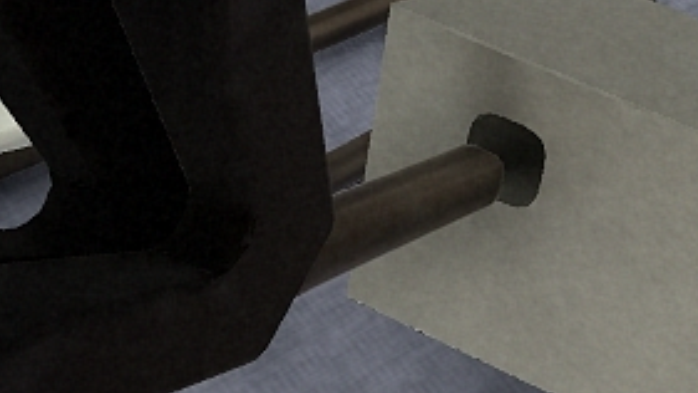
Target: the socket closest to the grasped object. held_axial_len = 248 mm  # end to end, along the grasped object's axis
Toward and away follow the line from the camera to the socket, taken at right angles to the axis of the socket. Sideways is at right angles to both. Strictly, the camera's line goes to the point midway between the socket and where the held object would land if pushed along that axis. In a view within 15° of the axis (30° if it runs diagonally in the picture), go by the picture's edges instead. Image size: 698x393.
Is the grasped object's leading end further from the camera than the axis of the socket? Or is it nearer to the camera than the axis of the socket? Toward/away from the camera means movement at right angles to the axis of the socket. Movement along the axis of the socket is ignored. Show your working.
Leading end at (481, 173), socket at (503, 160)
Gap along the axis ≈ 1.3 mm
Pushed straight in, it lands at (487, 169)
Its miss has a component of 18.9 px further from the camera
Scale that way ≈ 7.29 px/mm
Offset = 18.9 / 7.29 = 2.6 mm
Final answer: further
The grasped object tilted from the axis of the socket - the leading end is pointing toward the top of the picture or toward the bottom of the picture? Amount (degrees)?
down, 2°
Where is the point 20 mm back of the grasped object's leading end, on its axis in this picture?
(375, 218)
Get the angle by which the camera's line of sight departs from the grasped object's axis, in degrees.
34°
